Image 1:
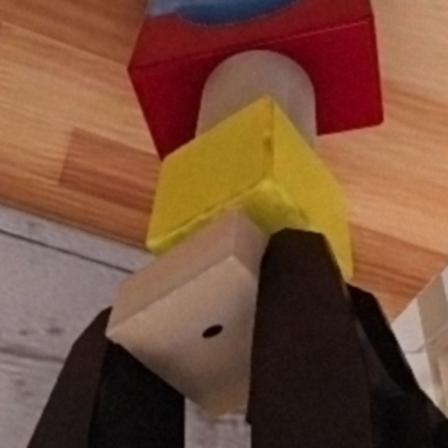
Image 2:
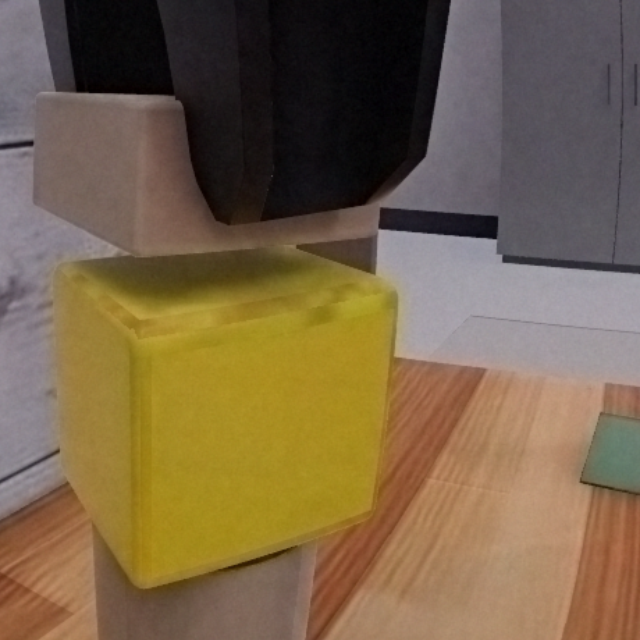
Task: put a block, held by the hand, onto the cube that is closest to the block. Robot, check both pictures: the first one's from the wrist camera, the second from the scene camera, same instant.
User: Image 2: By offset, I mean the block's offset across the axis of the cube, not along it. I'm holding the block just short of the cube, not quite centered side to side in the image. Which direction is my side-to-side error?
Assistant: Leftward.
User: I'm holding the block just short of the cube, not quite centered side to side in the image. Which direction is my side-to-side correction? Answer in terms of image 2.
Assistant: Rightward.
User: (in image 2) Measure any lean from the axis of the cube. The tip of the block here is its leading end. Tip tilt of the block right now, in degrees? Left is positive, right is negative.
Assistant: +3°
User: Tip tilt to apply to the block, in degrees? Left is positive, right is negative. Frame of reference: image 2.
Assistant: -3°
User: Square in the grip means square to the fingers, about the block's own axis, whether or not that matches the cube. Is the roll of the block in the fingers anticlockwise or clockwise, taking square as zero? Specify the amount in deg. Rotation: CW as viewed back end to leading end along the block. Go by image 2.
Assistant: anticlockwise, 6 degrees
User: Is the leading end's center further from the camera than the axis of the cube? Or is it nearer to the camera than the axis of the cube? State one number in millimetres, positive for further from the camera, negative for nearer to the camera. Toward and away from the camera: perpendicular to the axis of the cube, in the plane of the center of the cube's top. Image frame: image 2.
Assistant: 4.1
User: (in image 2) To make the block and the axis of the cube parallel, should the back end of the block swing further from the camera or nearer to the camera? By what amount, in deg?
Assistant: nearer, 1 degree
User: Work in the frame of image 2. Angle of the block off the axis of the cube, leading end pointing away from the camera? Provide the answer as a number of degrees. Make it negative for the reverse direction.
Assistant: -1
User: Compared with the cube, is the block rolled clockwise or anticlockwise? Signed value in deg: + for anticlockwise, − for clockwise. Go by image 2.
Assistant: 5
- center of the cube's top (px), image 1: (248, 265)
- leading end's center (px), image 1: (228, 293)
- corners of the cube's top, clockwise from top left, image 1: (142, 247), (267, 180), (353, 283), (233, 334)
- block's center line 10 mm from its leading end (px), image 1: (223, 331)
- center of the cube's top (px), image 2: (216, 269)
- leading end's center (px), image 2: (195, 222)
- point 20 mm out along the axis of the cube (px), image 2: (215, 84)
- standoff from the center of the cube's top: 4.4 mm
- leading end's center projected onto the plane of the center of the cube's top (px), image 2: (195, 260)
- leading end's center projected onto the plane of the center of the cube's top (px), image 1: (229, 276)
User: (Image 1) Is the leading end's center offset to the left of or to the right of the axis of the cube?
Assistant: left
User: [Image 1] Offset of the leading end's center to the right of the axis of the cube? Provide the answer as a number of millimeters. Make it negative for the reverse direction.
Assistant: -3.6
